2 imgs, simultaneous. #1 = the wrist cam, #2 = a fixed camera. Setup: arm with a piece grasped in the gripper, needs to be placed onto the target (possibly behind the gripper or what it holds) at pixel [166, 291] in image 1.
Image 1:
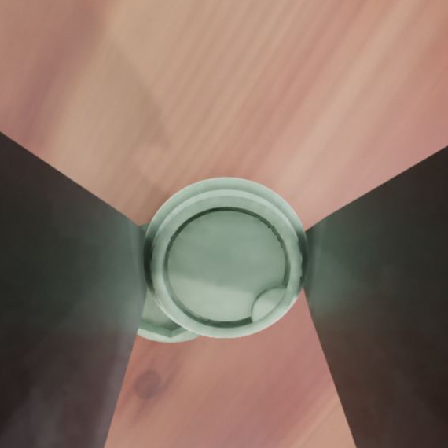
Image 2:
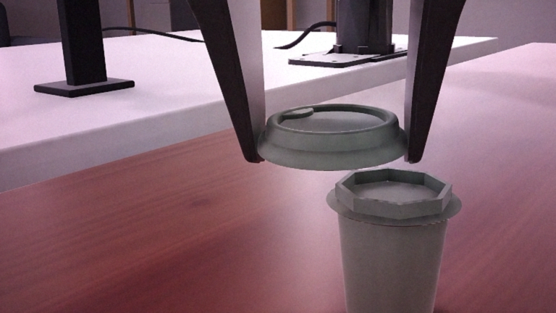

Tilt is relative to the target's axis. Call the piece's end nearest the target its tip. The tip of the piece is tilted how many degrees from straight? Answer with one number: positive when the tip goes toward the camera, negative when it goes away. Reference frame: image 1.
-2°
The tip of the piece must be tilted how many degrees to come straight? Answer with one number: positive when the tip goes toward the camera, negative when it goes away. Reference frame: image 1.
+2°
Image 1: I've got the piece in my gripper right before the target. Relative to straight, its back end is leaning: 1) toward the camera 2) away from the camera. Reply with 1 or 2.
1
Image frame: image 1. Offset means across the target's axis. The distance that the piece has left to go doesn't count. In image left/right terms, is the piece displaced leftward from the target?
No
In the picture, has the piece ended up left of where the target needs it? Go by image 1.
No
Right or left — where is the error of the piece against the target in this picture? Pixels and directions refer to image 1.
Right
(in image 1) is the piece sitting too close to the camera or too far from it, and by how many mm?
too close to the camera, 16.5 mm
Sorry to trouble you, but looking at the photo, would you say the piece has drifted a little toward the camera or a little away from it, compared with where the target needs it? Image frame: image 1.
toward
